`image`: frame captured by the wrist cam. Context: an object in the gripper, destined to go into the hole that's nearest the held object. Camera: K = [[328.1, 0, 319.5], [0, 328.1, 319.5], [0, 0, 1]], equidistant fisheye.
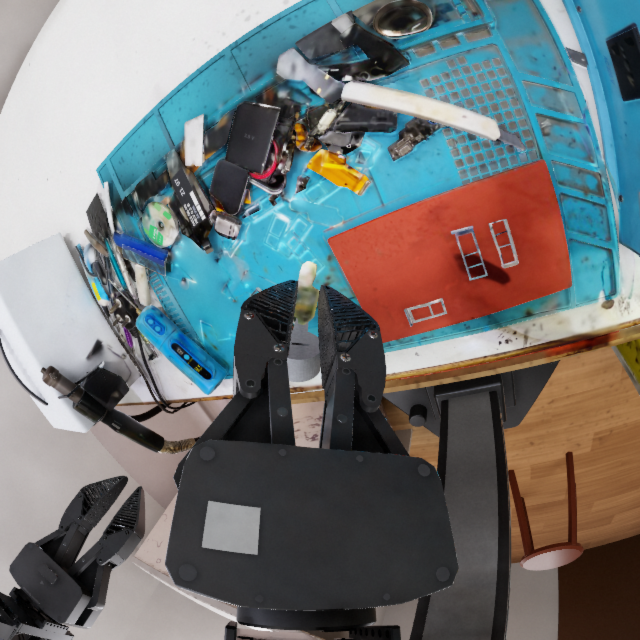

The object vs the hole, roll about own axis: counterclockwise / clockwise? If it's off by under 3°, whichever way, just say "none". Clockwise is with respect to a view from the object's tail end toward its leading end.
Counterclockwise

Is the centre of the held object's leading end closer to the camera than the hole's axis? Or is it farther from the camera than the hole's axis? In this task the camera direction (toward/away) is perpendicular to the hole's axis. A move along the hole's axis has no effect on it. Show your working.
Leading end at [302, 324], hole at [297, 344]
Gap along the axis ≈ 18.8 mm
Pushed straight in, it lands at [301, 347]
Its miss has a component of 2.9 px closer to the camera
Scale that way ≈ 0.86 px/mm
Offset = 2.9 / 0.86 = 3.4 mm
Answer: Closer

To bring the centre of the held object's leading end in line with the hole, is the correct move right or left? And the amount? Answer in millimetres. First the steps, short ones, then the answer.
Leading end at [302, 324], hole at [297, 344]
Gap along the axis ≈ 18.8 mm
Pushed straight in, it lands at [301, 347]
Its miss has a component of 3.4 px right
Scale that way ≈ 1.42 px/mm
Offset = 3.4 / 1.42 = 2.4 mm
Answer: 2.4 mm left

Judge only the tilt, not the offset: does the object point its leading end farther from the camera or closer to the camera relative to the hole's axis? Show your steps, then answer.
If it were straight, the object would be seen about 56° from end-on
It's seen about 59° from end-on
Its tail end leans 59 - 56 = 3° farther from the camera, so its leading end points closer to the camera
Answer: Closer

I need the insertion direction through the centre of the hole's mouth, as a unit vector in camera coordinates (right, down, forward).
[-0.08, 0.84, 0.54]

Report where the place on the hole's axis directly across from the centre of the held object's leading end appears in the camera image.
[299, 321]

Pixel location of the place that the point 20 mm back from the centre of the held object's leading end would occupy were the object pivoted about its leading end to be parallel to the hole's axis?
[304, 298]
